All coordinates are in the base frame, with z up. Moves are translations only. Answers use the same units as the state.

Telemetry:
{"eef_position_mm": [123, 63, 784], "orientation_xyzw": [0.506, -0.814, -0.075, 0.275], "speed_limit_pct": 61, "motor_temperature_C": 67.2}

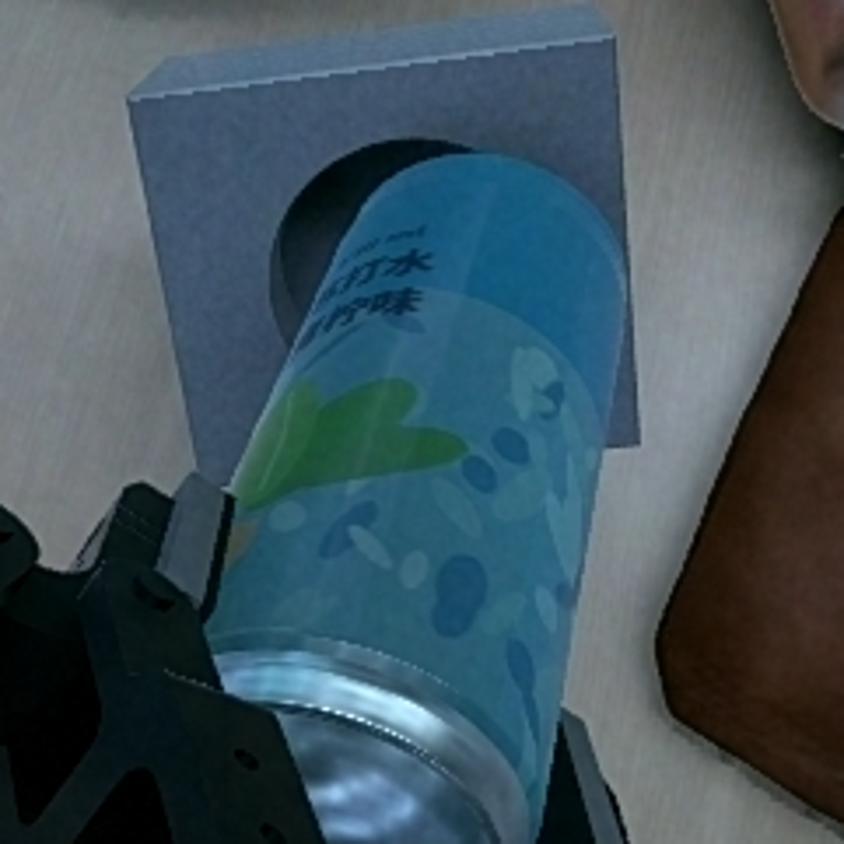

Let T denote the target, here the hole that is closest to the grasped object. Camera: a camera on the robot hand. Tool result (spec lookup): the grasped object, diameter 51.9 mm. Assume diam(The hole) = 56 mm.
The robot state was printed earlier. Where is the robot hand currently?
[123, 63, 784]
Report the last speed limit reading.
61%
